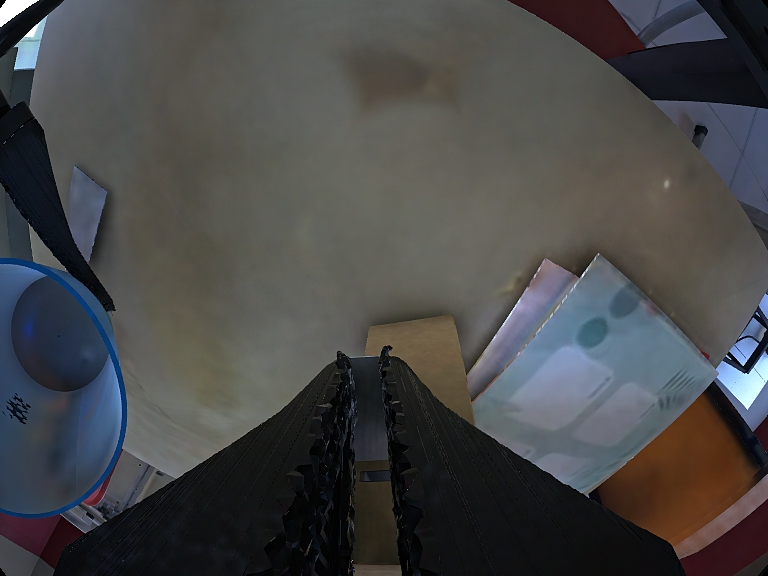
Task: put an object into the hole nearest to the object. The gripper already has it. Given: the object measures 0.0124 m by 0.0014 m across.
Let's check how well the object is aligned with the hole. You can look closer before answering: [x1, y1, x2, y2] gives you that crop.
[290, 310, 500, 520]
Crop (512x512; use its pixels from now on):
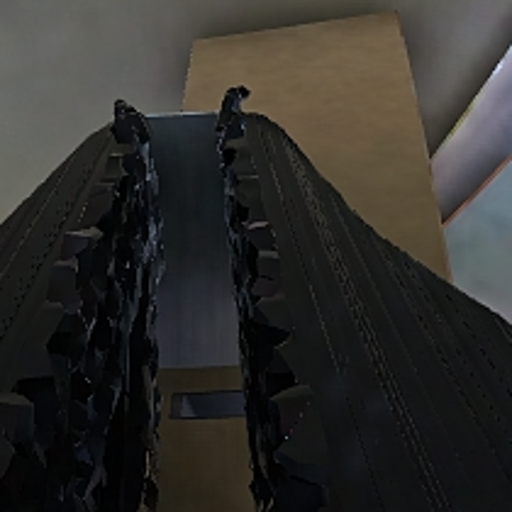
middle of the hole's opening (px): [237, 403]
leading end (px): [208, 365]
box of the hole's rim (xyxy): [180, 388, 294, 417]
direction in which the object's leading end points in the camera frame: [0.07, 1.00, -0.04]
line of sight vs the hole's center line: 32°
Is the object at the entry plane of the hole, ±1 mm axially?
no
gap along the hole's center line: 9.9 mm
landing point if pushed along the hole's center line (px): [225, 405]
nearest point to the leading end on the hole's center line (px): [220, 363]
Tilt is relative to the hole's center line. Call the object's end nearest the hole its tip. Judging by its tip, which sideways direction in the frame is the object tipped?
Left
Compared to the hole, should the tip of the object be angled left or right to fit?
Right.
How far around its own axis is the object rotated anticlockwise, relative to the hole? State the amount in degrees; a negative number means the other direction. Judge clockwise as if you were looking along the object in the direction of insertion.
9
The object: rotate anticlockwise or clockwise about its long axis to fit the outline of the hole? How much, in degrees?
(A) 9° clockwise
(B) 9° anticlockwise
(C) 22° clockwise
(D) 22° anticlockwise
A
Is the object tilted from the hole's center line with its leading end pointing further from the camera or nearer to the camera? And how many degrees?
26° nearer
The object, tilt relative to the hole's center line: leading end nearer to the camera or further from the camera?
nearer
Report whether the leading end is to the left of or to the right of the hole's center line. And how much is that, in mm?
1.5 mm left
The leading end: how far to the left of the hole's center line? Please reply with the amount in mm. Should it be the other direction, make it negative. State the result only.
1.5
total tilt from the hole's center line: 30°
